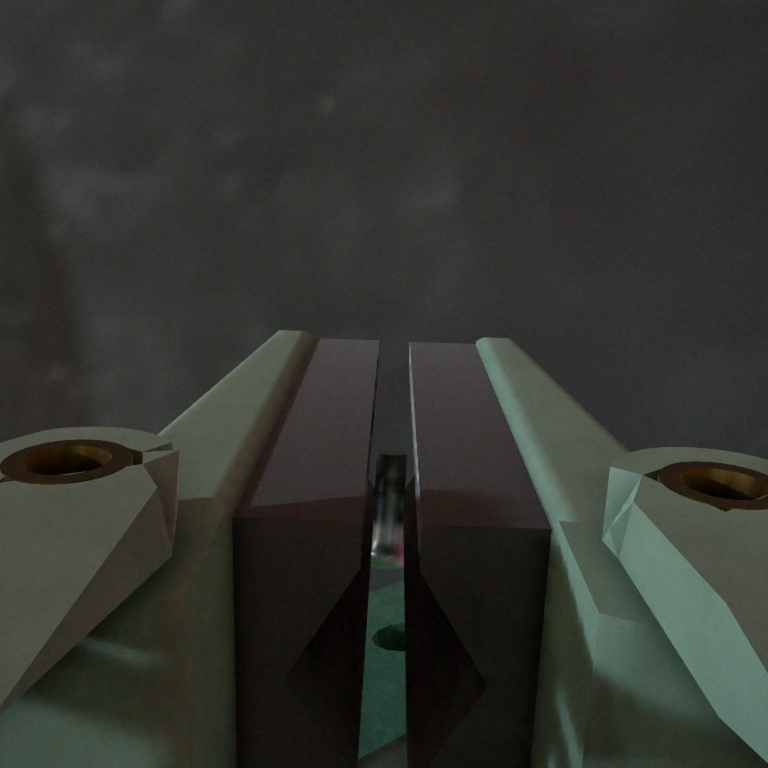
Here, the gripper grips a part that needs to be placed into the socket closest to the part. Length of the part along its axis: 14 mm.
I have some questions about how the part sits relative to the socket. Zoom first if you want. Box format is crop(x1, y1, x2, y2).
crop(240, 370, 550, 680)
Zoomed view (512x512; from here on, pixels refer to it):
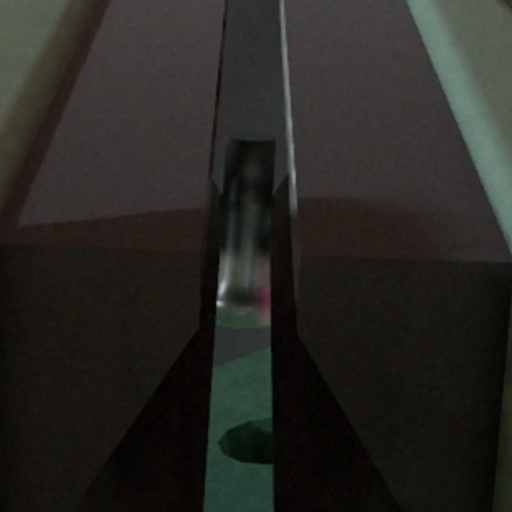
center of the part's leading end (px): [240, 320]
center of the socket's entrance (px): [273, 439]
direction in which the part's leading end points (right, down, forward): [-0.05, 0.99, 0.09]
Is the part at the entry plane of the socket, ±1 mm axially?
no
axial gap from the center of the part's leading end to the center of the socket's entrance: 9.8 mm
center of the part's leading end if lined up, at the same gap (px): [264, 312]
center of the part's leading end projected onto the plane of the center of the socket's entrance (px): [251, 450]
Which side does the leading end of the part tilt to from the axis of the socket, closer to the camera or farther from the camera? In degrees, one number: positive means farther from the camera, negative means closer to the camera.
-1
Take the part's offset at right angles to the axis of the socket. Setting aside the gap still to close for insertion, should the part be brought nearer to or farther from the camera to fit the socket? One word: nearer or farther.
farther
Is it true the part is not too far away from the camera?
Yes
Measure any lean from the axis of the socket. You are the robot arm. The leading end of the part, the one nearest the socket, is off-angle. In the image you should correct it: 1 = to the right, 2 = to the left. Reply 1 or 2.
1
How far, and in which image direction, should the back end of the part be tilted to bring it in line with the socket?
7° to the left
